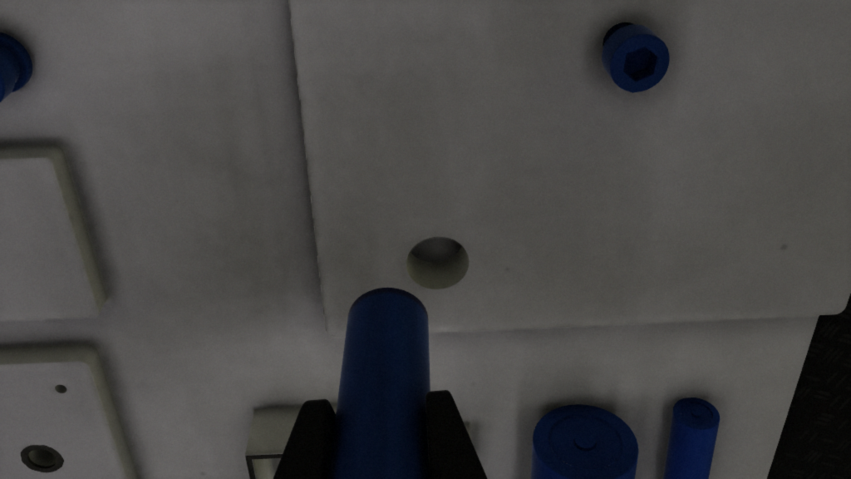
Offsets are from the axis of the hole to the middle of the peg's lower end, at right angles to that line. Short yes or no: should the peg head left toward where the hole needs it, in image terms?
No
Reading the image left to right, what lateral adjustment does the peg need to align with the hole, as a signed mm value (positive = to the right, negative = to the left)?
+12.1 mm
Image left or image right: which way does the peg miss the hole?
Image left
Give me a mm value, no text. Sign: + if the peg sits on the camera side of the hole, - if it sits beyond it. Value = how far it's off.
20.7
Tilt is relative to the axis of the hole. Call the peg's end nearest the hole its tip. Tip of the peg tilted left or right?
Right
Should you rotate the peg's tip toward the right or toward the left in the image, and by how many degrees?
Toward the left, 2°
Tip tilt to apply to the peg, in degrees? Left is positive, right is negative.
+2°
